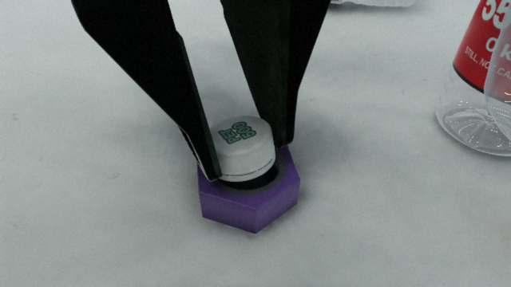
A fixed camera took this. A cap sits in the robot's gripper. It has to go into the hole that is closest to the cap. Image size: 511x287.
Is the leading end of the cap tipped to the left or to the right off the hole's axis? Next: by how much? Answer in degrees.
Right, 8 degrees

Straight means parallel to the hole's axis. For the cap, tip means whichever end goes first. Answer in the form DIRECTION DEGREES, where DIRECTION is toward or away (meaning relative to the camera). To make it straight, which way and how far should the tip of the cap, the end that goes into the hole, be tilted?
away 6

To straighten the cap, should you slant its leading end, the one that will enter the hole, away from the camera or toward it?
away
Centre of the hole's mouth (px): (246, 164)
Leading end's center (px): (242, 159)
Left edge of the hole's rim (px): (212, 164)
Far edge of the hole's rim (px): (245, 141)
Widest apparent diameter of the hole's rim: 68 px
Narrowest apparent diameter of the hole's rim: 48 px
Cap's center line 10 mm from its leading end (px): (238, 141)
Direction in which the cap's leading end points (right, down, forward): [0.13, 0.81, 0.57]
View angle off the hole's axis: 45 degrees
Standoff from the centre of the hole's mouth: 4 mm
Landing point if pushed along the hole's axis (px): (242, 165)
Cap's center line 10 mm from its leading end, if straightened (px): (241, 142)
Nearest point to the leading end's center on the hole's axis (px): (246, 158)
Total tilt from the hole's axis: 10 degrees
